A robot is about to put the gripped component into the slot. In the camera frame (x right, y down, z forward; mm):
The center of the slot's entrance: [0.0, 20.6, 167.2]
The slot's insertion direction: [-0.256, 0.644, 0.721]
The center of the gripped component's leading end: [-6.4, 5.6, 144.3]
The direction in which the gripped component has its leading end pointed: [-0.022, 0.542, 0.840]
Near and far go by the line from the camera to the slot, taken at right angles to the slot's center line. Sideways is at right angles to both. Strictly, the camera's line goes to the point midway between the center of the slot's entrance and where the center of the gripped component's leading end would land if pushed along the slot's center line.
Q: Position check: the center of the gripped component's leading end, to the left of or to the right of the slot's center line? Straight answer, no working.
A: Left
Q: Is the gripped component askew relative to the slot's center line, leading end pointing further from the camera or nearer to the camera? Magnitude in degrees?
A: Further, 13°
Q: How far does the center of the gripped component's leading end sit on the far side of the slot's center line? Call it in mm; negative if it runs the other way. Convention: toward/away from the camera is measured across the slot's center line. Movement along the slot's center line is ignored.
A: -7.8
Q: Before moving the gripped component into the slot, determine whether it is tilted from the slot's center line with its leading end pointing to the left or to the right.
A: Right
